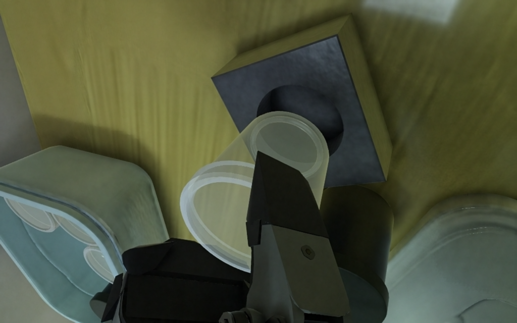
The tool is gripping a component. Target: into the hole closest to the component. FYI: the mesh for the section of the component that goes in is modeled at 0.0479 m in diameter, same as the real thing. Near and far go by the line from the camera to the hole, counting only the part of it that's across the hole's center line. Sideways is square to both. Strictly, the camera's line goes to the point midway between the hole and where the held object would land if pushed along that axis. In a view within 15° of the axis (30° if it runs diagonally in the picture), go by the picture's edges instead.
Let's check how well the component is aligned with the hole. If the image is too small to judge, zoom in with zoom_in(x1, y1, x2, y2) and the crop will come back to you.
zoom_in(200, 10, 420, 230)
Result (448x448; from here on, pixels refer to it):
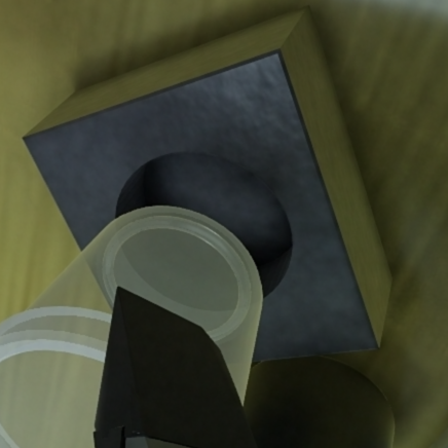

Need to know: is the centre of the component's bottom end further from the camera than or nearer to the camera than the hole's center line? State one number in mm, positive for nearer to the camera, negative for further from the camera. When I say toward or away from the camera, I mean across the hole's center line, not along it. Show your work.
Leading end at (176, 279), hole at (200, 236)
Gap along the axis ≈ 17.6 mm
Pushed straight in, it lands at (197, 243)
Its miss has a component of 6.9 px further from the camera
Scale that way ≈ 3.06 px/mm
Offset = 6.9 / 3.06 = 2.3 mm
Answer: -2.3

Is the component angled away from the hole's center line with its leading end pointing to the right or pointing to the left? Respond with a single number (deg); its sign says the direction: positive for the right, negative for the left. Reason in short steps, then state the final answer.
Leading end at (176, 279)
50 mm back along its center line: (102, 421)
If it were straight, that would be at (96, 417)
The difference has a component of 6.9 px to the right
At about 5.0 px/mm, that's 6.9 / 5.0 = 1.4 mm
Its back end leans asin(1.4 / 50) = 2° that way, so its leading end points to the left
Answer: -2

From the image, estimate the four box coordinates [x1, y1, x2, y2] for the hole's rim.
[115, 151, 292, 310]

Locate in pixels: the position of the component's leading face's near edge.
(213, 216)

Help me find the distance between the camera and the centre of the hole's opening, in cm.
19.4 cm

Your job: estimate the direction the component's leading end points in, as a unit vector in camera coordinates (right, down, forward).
[0.35, -0.60, 0.72]
